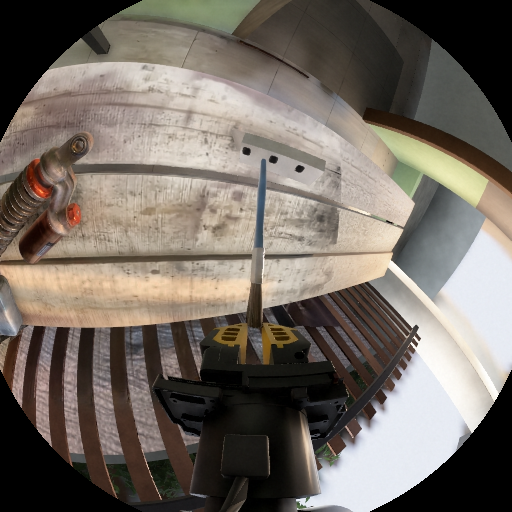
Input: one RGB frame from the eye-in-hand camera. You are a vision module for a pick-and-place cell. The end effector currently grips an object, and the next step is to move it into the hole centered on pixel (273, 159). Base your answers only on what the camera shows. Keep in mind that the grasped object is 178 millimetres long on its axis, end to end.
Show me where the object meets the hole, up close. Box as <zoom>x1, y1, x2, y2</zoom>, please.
<zoom>220, 100, 320, 200</zoom>
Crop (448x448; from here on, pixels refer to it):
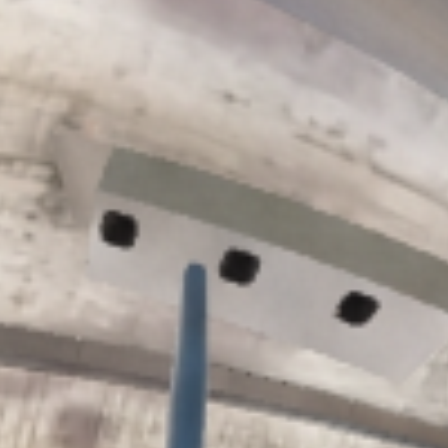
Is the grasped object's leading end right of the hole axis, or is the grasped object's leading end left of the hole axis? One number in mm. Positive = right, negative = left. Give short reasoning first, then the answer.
Leading end at x=195, y=263, hole at x=239, y=267
Gap along the axis ≈ 10.0 mm
Pushed straight in, it lands at x=205, y=234
Its miss has a component of 42.3 px left
Scale that way ≈ 3.84 px/mm
Offset = 42.3 / 3.84 = 11.0 mm
=> -11.0
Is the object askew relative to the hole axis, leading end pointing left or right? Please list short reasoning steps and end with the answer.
Leading end at x=195, y=263
30 mm back along its center line: x=189, y=365
If it were straight, that would be at x=162, y=361
The difference has a component of 26.7 px right
At about 4.21 px/mm, that's 26.7 / 4.21 = 6.3 mm
Its rear end leans asin(6.3 / 30) = 12° that way, so its leading end points left
=> left
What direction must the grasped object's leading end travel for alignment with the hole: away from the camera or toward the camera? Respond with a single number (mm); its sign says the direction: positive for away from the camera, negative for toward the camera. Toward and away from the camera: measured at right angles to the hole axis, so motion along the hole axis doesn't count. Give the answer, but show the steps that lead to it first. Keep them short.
Leading end at x=195, y=263, hole at x=239, y=267
Gap along the axis ≈ 10.0 mm
Pushed straight in, it lands at x=205, y=234
Its miss has a component of 21.5 px toward the camera
Scale that way ≈ 2.12 px/mm
Offset = 21.5 / 2.12 = 10.1 mm
=> 10.1
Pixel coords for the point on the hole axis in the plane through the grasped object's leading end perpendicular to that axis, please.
x=230, y=296
